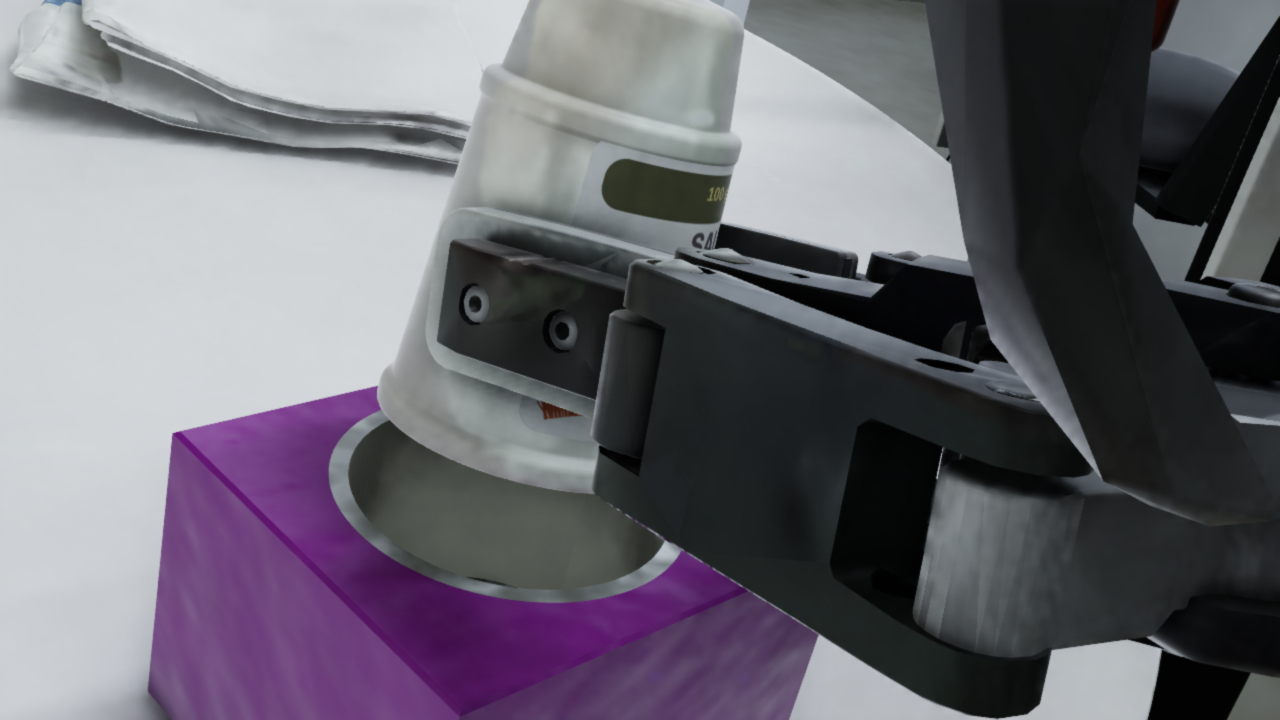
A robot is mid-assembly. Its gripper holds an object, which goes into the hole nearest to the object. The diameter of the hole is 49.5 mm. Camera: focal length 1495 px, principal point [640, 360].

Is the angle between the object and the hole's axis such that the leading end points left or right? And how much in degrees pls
Left, 2°
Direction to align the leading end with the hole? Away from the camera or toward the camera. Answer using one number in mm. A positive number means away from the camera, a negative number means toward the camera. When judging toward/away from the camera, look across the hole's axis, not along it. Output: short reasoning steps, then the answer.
Leading end at [522, 434], hole at [511, 489]
Gap along the axis ≈ 9.7 mm
Pushed straight in, it lands at [510, 487]
Its miss has a component of 1.1 px away from the camera
Scale that way ≈ 3.52 px/mm
Offset = 1.1 / 3.52 = 0.3 mm
Answer: -0.3
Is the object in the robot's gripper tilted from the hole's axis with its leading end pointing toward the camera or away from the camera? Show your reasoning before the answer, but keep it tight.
If it were straight, the object would be seen about 60° from end-on
It's seen about 72° from end-on
Its top leans 72 - 60 = 12° away from the camera, so its leading end points toward the camera
Answer: Toward
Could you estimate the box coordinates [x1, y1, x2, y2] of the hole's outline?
[349, 405, 669, 589]
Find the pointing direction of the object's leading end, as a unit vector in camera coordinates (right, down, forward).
[-0.26, 0.93, 0.24]
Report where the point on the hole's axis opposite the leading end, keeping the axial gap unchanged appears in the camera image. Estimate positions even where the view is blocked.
[523, 435]
